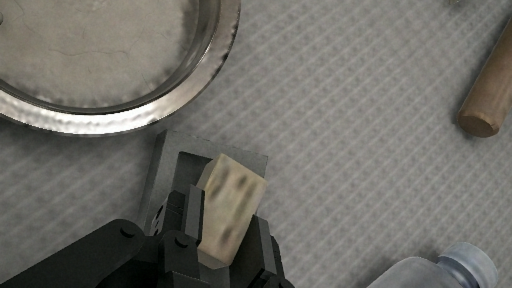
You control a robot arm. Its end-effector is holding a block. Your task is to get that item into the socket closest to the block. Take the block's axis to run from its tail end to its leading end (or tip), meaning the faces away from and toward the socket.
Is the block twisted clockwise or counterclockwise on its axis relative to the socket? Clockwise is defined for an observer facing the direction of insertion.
Clockwise

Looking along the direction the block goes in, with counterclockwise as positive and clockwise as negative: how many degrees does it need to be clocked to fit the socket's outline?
17°

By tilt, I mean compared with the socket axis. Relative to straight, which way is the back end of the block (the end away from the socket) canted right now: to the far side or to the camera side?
Far side

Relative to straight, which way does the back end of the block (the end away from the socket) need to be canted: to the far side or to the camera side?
Camera side

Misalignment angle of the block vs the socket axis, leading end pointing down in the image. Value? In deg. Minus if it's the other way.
13

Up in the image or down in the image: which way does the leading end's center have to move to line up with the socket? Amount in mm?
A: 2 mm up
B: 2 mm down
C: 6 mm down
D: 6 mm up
D

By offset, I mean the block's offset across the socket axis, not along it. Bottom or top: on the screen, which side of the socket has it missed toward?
bottom

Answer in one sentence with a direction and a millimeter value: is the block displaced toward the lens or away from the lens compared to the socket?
It is displaced 4 mm away from the lens.

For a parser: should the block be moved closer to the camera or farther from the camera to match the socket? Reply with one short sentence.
It should be moved closer to the camera.

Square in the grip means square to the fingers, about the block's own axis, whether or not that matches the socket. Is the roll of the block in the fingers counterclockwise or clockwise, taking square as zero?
Clockwise

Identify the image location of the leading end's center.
(211, 216)

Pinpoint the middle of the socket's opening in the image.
(196, 201)

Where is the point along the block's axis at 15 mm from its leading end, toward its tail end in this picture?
(224, 209)

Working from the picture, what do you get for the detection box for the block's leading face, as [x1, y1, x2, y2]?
[165, 163, 252, 272]

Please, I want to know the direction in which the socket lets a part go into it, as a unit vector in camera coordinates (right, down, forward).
[-0.38, 0.10, 0.92]

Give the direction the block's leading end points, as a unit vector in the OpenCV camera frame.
[-0.45, 0.31, 0.84]

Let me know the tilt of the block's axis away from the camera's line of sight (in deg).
24°

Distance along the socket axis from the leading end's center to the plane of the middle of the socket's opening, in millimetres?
13 mm

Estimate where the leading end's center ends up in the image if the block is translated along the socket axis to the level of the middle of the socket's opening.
(203, 215)

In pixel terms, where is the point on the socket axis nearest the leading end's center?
(203, 201)

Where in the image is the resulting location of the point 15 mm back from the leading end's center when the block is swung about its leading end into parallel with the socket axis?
(222, 217)

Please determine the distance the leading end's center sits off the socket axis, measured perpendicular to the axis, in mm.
7 mm
